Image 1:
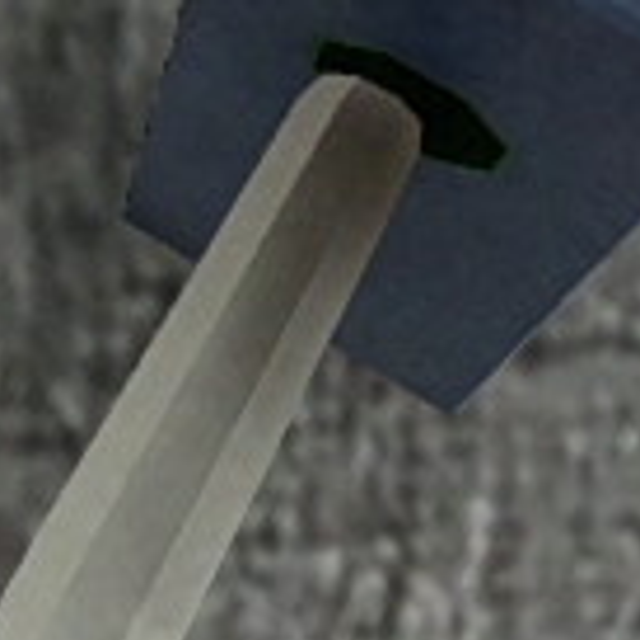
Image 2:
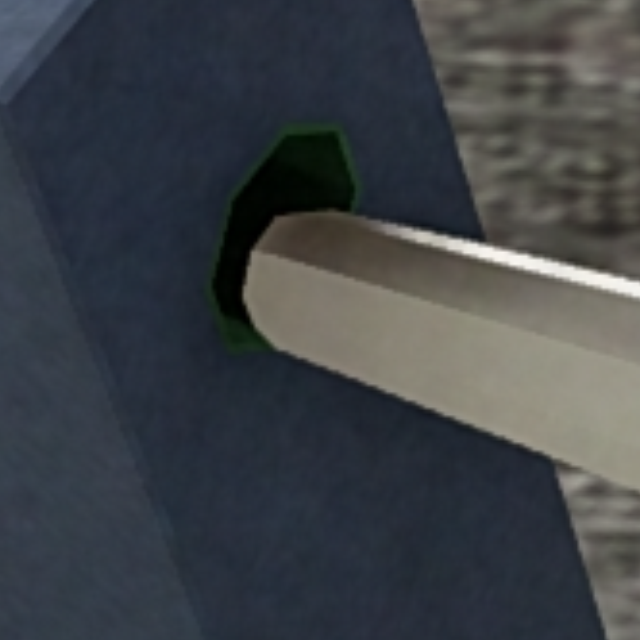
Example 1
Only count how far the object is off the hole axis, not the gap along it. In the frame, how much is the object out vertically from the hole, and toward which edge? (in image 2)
1.6 mm, toward the bottom edge
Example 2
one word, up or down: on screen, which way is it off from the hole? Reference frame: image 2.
down
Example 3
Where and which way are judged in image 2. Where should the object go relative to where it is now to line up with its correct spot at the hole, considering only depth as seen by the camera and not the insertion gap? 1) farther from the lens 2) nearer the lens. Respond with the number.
1
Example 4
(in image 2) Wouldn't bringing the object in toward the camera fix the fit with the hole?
No
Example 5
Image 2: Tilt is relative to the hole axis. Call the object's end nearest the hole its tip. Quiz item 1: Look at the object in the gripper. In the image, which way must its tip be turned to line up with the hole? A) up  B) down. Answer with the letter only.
A
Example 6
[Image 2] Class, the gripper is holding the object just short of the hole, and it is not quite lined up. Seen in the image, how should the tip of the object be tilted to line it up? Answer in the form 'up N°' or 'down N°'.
up 4°
